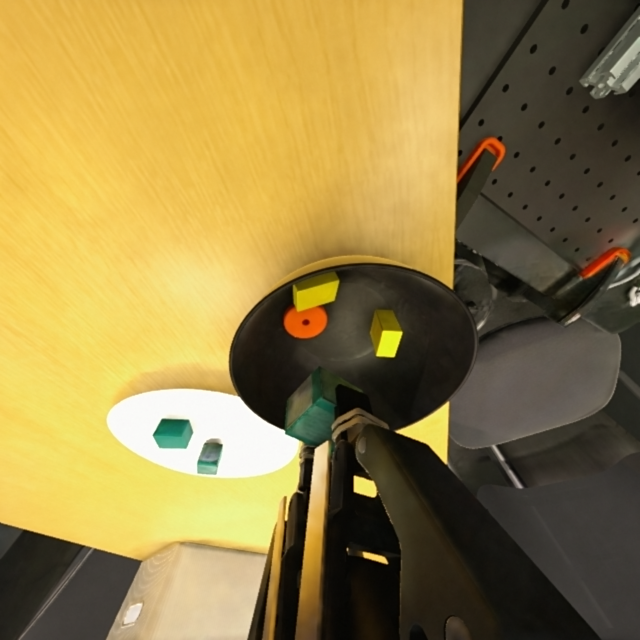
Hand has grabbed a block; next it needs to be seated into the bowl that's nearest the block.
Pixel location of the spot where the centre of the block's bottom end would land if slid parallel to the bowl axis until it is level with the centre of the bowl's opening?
[324, 384]

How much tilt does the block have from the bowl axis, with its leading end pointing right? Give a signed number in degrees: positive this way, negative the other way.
-2

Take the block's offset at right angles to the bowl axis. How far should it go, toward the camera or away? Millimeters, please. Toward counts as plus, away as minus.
+3 mm

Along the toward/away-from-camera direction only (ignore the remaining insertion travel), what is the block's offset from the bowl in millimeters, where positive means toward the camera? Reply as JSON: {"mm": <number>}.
{"mm": -3}

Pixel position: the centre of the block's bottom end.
[324, 394]

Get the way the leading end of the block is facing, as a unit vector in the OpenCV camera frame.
[-0.06, -0.47, 0.88]

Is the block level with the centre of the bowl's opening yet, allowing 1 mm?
no

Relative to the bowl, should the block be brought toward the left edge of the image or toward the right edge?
It should be brought toward the right edge.

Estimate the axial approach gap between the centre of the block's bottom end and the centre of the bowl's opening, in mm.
9

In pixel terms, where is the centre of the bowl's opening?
[352, 377]

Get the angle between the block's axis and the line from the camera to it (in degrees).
46

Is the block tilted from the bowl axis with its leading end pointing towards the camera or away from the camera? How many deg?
7° away

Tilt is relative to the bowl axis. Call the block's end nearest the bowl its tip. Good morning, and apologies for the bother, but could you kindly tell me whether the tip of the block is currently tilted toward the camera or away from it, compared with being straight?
Away

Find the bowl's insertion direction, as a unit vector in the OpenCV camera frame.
[-0.04, -0.57, 0.82]

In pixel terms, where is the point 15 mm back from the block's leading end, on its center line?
[326, 412]
